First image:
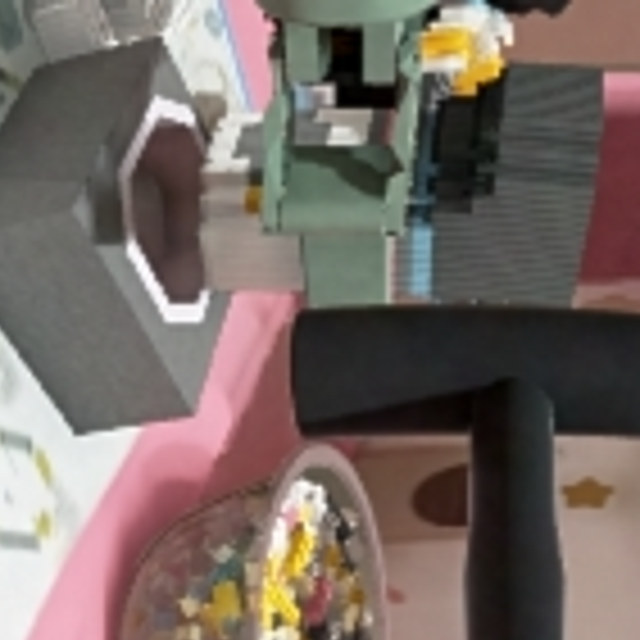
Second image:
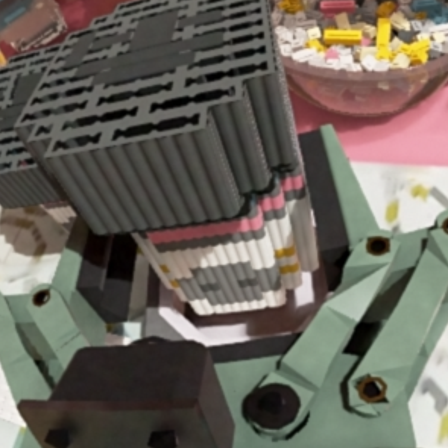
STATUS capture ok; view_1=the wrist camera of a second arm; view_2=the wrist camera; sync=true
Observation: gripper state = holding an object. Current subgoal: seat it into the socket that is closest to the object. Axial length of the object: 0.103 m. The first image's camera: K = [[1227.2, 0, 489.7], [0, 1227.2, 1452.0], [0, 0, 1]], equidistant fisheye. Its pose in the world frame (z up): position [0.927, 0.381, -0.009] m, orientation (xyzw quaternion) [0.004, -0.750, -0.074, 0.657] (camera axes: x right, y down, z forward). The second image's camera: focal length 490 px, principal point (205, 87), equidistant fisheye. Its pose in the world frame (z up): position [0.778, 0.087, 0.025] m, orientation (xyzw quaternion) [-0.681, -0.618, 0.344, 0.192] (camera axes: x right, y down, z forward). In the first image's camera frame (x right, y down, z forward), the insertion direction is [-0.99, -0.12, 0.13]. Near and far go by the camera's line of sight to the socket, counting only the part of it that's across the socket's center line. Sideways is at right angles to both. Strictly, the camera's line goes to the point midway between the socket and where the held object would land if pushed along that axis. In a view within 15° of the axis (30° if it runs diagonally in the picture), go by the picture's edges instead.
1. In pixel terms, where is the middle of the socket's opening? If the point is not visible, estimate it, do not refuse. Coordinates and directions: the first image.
(178, 210)

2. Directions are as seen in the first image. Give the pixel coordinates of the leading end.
(218, 204)

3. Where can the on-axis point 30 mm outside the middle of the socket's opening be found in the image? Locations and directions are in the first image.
(276, 194)

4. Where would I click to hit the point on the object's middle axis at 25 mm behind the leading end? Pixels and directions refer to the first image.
(305, 202)

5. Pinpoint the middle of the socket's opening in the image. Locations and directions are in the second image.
(248, 270)

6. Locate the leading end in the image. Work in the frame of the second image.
(242, 256)

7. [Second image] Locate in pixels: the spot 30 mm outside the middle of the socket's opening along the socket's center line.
(235, 239)

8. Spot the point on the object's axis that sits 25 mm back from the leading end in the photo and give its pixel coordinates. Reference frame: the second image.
(226, 217)

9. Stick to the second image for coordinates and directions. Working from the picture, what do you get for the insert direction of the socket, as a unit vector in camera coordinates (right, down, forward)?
[0.23, 0.69, 0.69]

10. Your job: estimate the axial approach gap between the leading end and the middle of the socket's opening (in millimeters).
12.3

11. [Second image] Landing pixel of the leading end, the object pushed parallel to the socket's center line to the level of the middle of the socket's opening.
(247, 268)

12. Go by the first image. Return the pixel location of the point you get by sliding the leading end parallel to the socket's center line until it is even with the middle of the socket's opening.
(179, 211)

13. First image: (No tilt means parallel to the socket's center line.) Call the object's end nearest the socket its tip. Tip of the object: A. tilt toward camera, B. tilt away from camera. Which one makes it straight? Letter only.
B

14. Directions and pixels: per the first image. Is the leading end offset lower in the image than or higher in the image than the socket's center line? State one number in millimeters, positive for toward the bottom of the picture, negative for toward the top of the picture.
0.4

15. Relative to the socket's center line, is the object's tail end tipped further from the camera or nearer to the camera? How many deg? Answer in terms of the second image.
12 degrees further

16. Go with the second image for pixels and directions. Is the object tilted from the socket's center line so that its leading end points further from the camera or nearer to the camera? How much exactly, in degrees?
12 degrees nearer
